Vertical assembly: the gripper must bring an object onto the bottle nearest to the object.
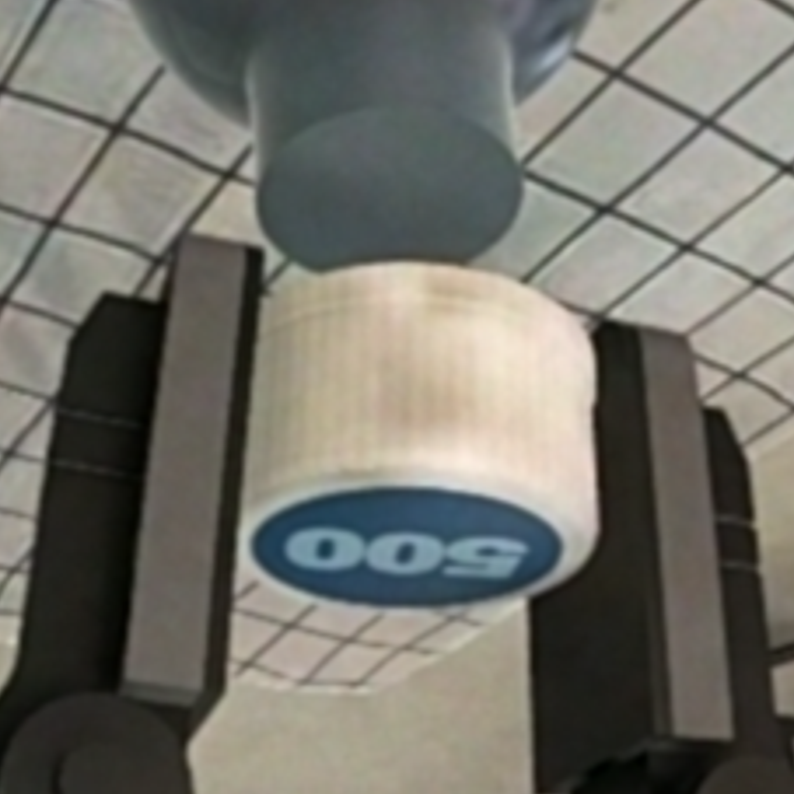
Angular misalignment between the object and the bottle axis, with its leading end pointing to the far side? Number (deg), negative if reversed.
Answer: -3.2

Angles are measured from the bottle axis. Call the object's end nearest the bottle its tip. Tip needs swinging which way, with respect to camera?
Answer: Away from the camera.

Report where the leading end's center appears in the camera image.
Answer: [408, 367]

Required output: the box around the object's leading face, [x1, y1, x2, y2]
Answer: [224, 261, 592, 451]

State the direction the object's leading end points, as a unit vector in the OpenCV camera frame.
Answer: [-0.01, -0.90, 0.44]

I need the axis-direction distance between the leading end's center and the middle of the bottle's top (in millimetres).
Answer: 18.6 mm

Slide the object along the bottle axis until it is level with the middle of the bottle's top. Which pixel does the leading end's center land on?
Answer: [393, 203]
